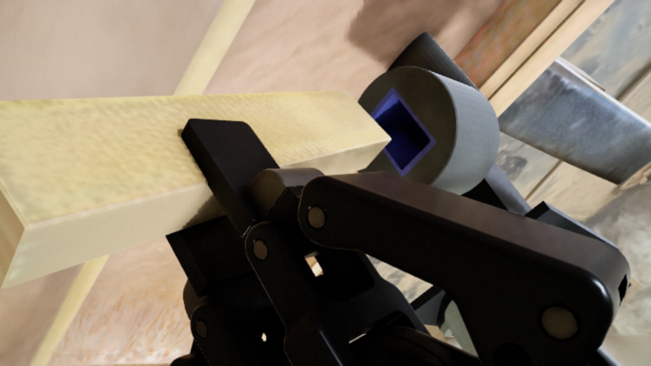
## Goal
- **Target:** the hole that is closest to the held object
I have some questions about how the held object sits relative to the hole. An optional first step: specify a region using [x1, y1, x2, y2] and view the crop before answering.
[210, 0, 490, 280]
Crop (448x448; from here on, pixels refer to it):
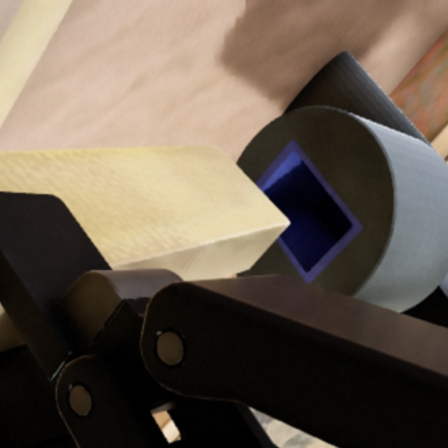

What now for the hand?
Swing the held object's back end 9 deg toward the top of the picture and 14 deg away from the viewer, pivoting on its leading end. Shift the held object 2.8 mm toward the top of the picture and 3.9 mm toward the viewer. Then slide it straight in.

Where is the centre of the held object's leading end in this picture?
[232, 207]

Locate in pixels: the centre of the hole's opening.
[300, 210]

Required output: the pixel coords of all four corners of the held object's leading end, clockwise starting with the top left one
[217, 143], [291, 222], [248, 270], [178, 193]

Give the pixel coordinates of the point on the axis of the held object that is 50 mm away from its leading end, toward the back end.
[139, 223]

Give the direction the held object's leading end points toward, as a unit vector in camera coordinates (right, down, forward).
[0.53, -0.18, 0.83]

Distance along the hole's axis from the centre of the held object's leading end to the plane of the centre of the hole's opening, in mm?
29.2 mm

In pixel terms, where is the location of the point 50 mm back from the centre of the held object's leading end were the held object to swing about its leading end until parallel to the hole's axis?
[108, 185]

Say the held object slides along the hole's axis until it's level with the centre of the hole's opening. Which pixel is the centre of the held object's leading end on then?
[289, 217]
